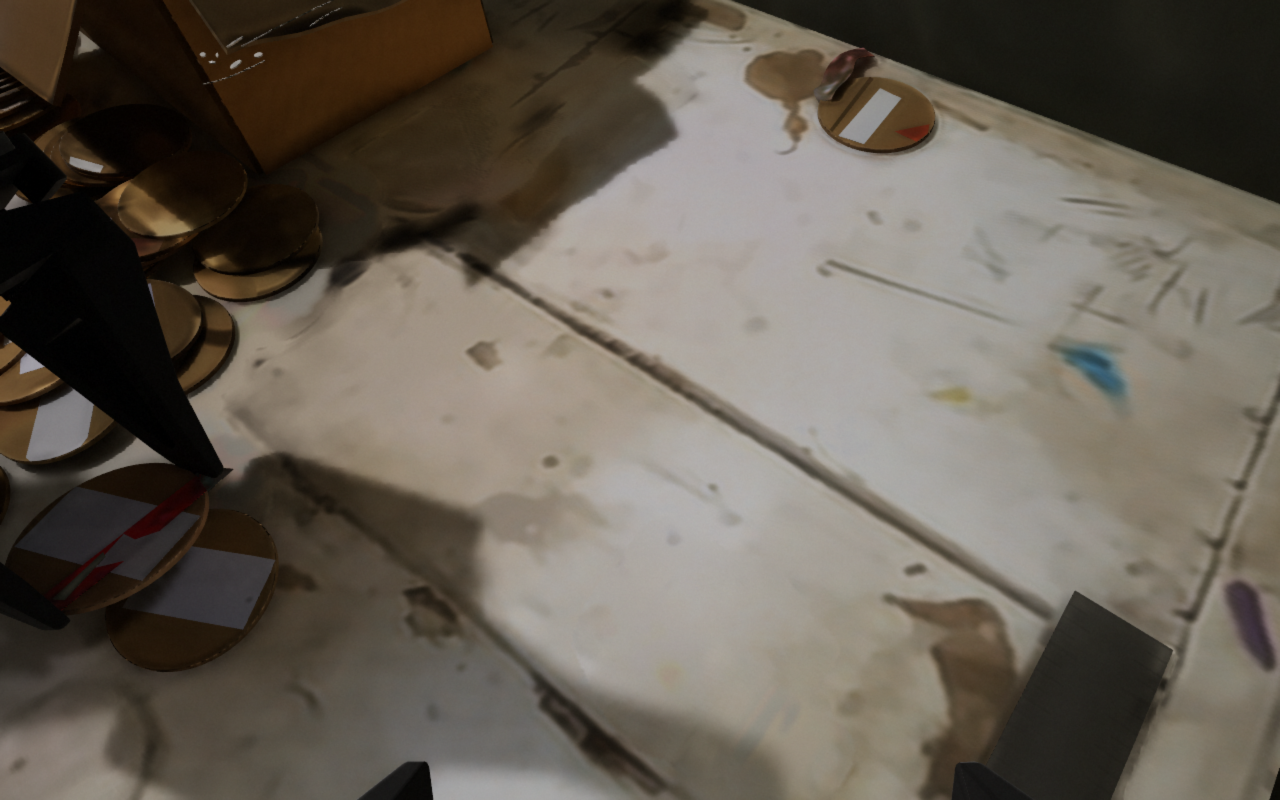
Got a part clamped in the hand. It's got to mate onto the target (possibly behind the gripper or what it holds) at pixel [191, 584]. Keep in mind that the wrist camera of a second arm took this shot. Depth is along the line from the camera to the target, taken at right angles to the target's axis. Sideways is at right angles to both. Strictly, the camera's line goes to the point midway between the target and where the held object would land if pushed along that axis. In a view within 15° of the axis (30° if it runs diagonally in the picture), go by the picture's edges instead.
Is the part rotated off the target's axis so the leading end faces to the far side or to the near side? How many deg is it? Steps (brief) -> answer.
Leading end at [111, 534]
10 mm back along its center line: [94, 513]
If it were straight, that would be at [90, 521]
The difference has a component of 3.7 px to the far side
At about 2.7 px/mm, that's 3.7 / 2.7 = 1.4 mm
Its tail end leans asin(1.4 / 10) = 8° that way, so its leading end points to the near side
Answer: Near side, 8°
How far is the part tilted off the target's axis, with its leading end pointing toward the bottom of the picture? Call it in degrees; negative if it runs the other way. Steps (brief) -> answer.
Leading end at [111, 534]
10 mm back along its center line: [94, 513]
If it were straight, that would be at [90, 521]
The difference has a component of 8.2 px toward the top of the picture
At about 3.92 px/mm, that's 8.2 / 3.92 = 2.1 mm
Its tail end leans asin(2.1 / 10) = 12° that way, so its leading end points toward the bottom of the picture
Answer: 12
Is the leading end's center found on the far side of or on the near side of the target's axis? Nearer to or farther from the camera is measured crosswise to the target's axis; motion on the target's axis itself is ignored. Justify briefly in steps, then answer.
Leading end at [111, 534], target at [191, 584]
Gap along the axis ≈ 32.0 mm
Pushed straight on, it lands at [170, 571]
Its miss has a component of 24.2 px to the far side
Scale that way ≈ 2.48 px/mm
Offset = 24.2 / 2.48 = 9.8 mm
Answer: Far side
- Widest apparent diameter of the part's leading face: 222 px
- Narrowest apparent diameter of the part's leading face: 117 px
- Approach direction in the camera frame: [0.04, 0.54, 0.84]
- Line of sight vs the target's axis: 37°
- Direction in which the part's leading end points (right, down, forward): [0.06, 0.73, 0.68]
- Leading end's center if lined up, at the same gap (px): [134, 548]
